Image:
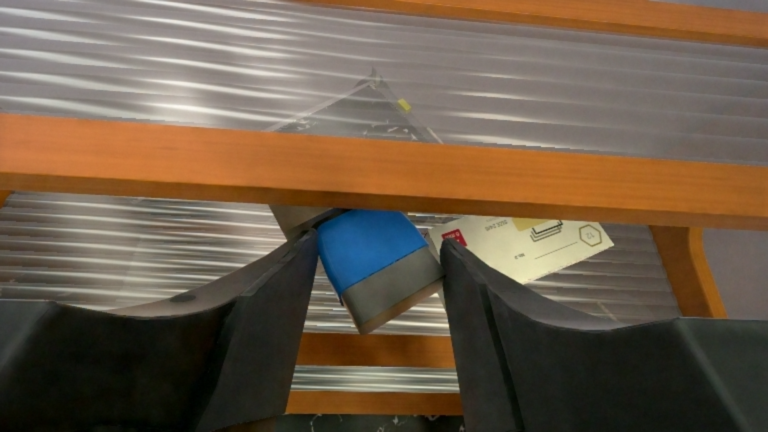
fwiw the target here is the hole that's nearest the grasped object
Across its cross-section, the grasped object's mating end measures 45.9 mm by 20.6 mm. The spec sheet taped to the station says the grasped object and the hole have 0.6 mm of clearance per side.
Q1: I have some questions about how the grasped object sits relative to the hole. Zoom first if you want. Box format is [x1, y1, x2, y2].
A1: [230, 130, 450, 350]
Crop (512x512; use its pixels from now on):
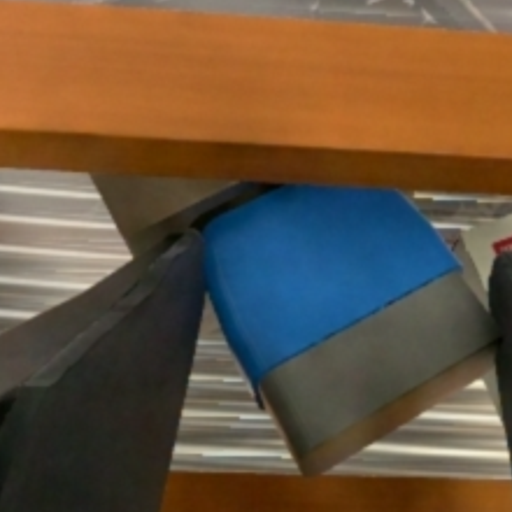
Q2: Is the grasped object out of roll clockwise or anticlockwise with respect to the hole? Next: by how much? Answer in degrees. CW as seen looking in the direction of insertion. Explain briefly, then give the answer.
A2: Across its leading end, its midline runs from (201, 245) to (352, 173)
Matched to the hole, that would run from (201, 245) to (352, 173)
So it's rolled about 0°
Answer: 0 degrees
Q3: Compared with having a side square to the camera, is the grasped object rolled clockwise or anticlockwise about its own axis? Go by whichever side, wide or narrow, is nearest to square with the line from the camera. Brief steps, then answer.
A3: Across its leading end, its midline runs from (201, 245) to (352, 173)
Square to the camera, that would run from (206, 253) to (350, 163)
So it's rolled about 12° clockwise
Answer: Clockwise
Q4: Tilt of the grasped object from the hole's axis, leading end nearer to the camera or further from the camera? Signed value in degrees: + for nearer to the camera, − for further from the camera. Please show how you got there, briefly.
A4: If it were straight, the grasped object would be seen about 68° from end-on
It's seen about 59° from end-on
Its rear end leans 68 - 59 = 9° nearer to the camera, so its leading end points further from the camera
Answer: -9
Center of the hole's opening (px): (290, 192)
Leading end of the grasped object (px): (279, 208)
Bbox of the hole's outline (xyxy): [186, 121, 386, 260]
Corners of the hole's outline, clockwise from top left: (186, 221), (386, 121), (375, 169), (198, 260)
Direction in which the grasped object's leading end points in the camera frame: [-0.51, -0.72, 0.48]
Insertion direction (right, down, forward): [-0.53, -0.79, 0.32]
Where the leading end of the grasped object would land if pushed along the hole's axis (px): (275, 201)
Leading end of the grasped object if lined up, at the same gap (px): (294, 198)
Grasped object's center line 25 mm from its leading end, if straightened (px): (339, 303)
